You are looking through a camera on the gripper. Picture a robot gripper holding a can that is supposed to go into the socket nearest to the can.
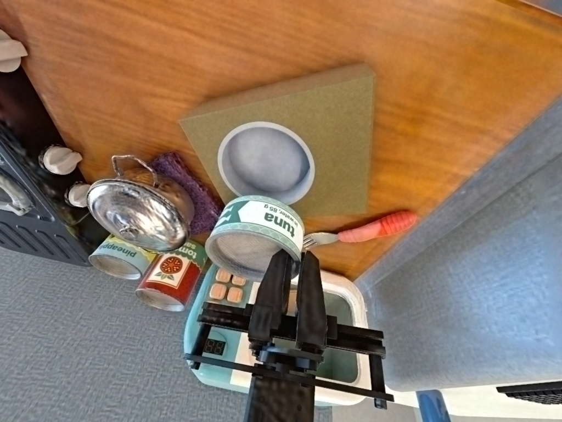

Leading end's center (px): [263, 225]
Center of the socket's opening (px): [265, 171]
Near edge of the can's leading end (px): [272, 197]
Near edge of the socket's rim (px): [276, 129]
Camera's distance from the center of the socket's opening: 16.1 cm
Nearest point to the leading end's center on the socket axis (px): [258, 194]
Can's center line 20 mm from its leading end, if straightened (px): [257, 246]
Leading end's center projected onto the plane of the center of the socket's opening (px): [269, 201]

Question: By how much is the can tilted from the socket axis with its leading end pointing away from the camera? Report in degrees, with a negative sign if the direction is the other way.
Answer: -3.3

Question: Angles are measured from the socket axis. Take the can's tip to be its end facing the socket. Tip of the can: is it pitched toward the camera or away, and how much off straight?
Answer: Toward, 3.3°

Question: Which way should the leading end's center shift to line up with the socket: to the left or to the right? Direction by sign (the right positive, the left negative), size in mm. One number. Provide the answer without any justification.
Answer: -9.7

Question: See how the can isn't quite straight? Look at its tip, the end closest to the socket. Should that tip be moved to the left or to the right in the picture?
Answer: Left

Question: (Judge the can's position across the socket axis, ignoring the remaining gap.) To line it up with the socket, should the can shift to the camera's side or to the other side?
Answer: the camera's side

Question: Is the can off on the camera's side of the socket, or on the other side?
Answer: the other side
